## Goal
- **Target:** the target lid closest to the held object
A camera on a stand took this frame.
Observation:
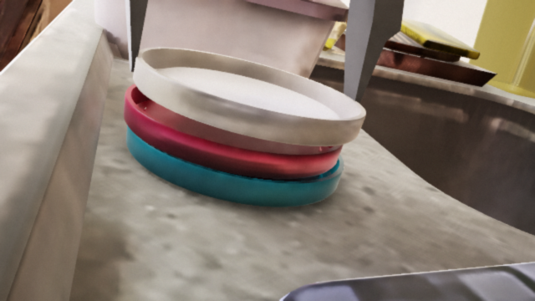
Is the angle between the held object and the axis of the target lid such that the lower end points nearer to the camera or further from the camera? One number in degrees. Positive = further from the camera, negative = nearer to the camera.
-1.0

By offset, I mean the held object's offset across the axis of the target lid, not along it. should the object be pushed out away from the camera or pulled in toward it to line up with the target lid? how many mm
pushed out away from the camera, 7.0 mm

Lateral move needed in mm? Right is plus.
-2.8 mm

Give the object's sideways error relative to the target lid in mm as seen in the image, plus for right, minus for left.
+2.8 mm

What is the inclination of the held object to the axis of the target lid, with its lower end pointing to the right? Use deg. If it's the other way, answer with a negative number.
-1.2

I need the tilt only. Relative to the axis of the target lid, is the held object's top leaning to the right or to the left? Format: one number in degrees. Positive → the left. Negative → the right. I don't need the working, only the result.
-1.2

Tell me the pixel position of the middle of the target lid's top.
(237, 111)

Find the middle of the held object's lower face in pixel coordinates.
(247, 103)

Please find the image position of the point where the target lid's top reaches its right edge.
(344, 136)

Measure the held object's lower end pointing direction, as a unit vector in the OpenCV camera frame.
[-0.25, 0.92, 0.30]

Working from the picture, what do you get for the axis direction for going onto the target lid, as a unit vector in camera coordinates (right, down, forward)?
[-0.23, 0.92, 0.31]

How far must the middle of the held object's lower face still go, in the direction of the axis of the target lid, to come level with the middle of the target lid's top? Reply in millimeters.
5.4 mm

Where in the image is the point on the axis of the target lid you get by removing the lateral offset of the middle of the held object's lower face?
(241, 97)

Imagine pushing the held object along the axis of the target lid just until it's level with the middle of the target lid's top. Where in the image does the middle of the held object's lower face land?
(244, 118)

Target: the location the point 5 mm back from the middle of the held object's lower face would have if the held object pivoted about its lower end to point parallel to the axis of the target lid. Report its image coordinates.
(250, 90)
